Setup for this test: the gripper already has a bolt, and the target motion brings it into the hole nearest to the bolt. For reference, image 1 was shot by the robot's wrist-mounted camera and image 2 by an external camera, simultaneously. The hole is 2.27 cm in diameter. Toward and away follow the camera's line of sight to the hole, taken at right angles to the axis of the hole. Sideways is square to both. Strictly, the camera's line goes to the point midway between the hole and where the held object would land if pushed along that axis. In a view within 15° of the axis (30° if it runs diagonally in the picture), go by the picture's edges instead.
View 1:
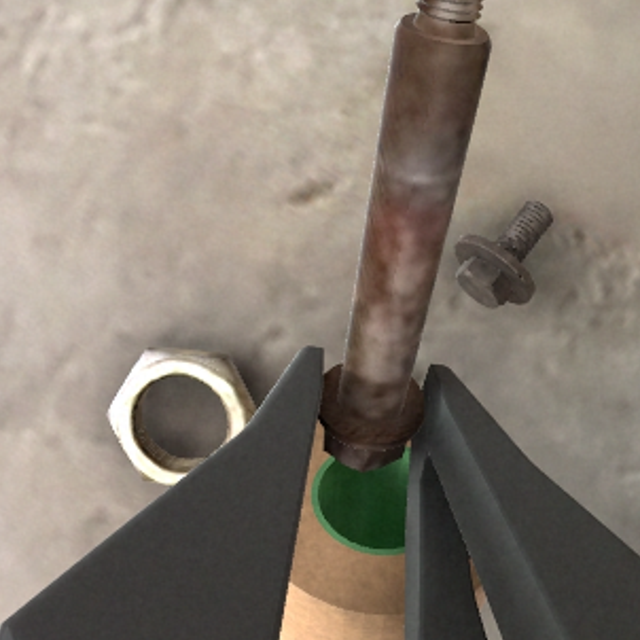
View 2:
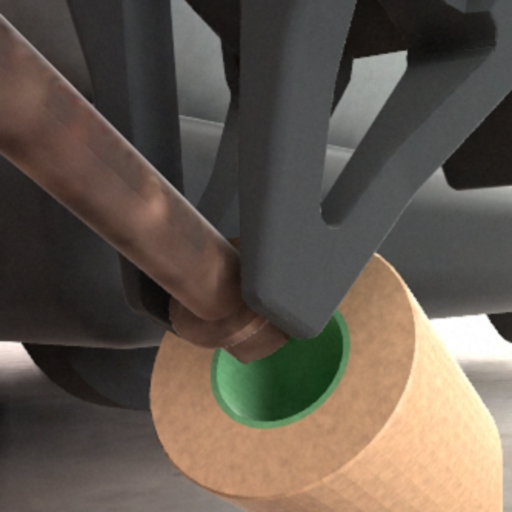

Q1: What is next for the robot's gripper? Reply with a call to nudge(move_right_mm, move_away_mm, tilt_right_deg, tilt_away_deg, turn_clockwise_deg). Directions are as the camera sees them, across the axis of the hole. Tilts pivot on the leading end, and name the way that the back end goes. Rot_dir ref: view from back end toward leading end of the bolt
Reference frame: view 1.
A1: nudge(4.3, -0.5, -4, 1, 0)
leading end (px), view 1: (362, 439)
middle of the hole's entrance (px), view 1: (381, 494)
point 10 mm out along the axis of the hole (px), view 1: (386, 460)
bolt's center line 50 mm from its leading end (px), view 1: (416, 174)
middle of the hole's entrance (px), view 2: (279, 357)
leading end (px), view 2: (260, 323)
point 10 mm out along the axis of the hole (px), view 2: (249, 330)
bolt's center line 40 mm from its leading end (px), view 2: (66, 146)
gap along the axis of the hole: 14.1 mm
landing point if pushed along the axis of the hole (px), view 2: (301, 362)
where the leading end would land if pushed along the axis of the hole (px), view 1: (357, 490)
